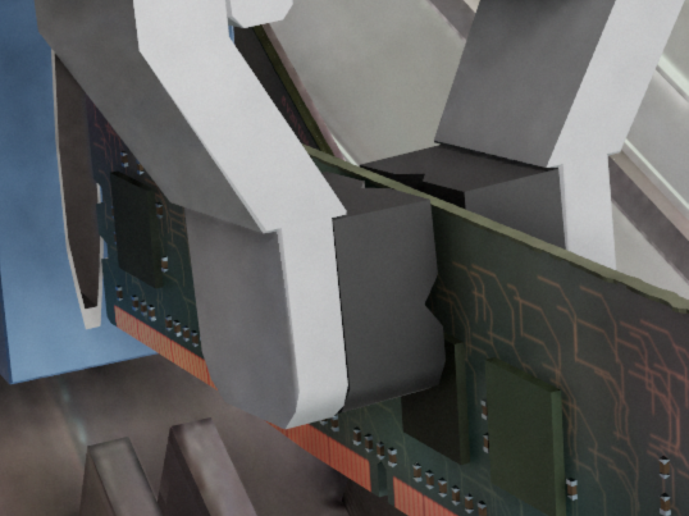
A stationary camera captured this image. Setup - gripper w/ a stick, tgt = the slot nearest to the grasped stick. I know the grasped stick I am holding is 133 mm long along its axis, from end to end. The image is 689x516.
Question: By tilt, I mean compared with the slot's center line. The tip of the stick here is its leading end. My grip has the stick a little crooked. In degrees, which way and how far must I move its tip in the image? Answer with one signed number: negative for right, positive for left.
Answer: -5°
